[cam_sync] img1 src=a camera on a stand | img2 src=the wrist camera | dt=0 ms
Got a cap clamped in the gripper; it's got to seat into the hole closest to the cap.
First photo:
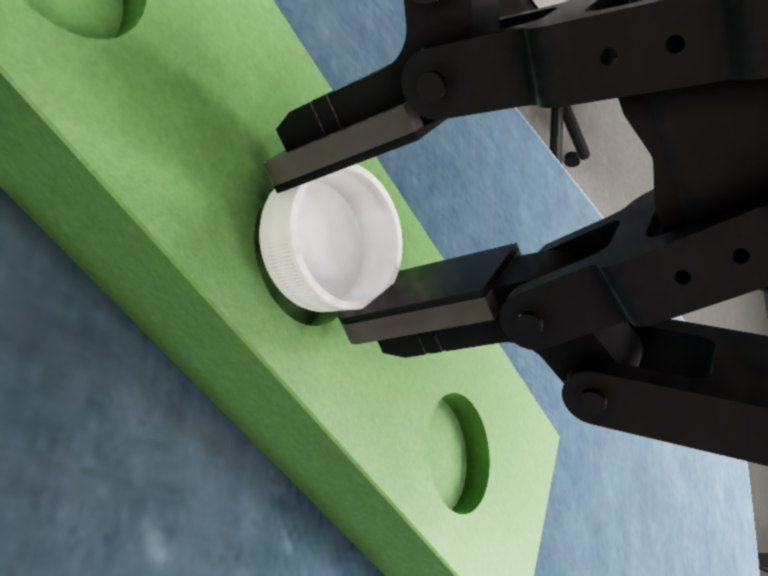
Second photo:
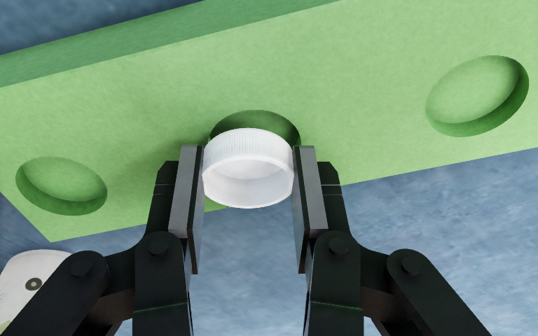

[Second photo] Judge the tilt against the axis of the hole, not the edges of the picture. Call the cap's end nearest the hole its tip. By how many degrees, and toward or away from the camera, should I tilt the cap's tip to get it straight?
11 degrees, away from the camera.

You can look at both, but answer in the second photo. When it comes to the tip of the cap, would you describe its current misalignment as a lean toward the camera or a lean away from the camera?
Toward

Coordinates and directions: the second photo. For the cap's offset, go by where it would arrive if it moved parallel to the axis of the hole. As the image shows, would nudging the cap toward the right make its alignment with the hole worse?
No
